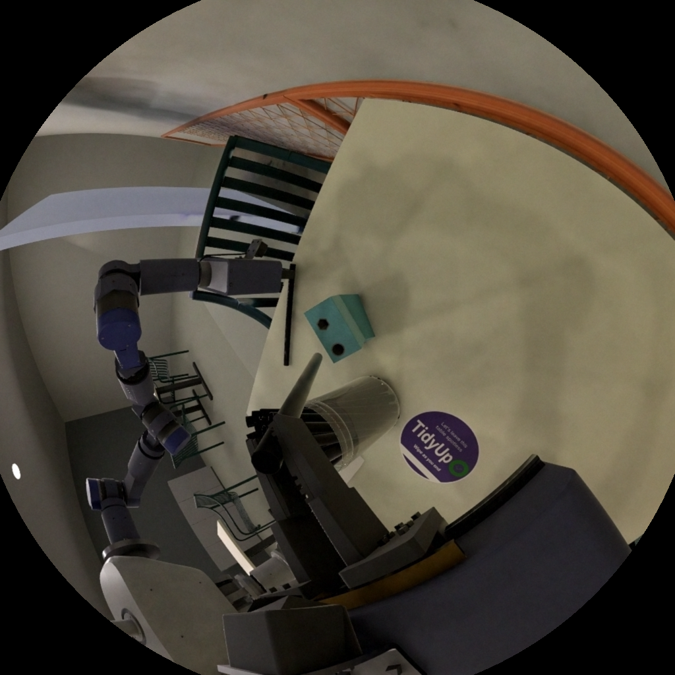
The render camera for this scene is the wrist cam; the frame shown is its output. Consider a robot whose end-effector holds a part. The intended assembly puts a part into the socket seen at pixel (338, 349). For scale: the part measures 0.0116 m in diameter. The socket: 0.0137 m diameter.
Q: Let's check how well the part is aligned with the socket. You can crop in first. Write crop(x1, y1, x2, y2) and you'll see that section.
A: crop(260, 290, 360, 390)
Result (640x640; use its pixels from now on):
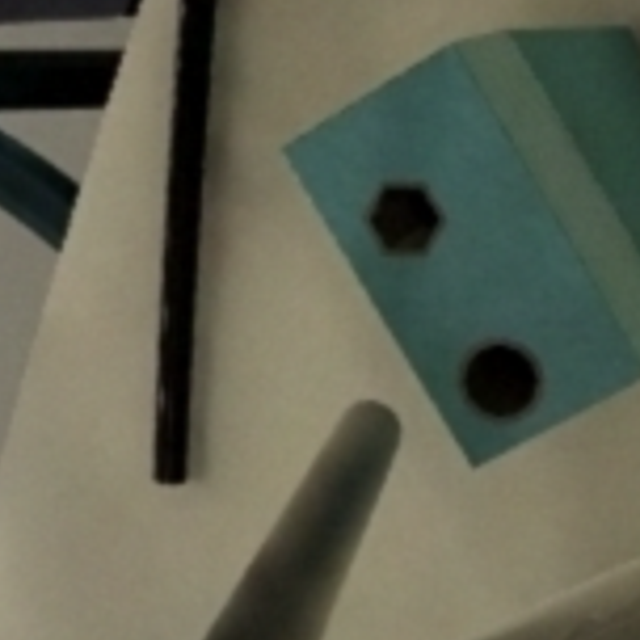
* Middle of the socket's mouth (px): x=500, y=381
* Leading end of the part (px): x=369, y=432
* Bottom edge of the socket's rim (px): x=500, y=417
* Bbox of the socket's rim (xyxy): [464, 345, 537, 416]
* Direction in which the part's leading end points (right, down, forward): [0.02, -0.12, 0.99]
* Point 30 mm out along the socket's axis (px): x=466, y=427
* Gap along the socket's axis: 19.4 mm
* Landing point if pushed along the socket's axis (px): x=396, y=402

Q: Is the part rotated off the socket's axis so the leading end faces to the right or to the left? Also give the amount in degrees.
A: Left, 10 degrees

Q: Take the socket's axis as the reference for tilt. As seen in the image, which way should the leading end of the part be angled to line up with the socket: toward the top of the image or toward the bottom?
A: top

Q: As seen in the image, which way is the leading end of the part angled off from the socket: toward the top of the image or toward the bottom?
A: bottom

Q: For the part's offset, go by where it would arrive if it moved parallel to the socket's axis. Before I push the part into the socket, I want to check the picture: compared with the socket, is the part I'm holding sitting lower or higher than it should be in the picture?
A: lower
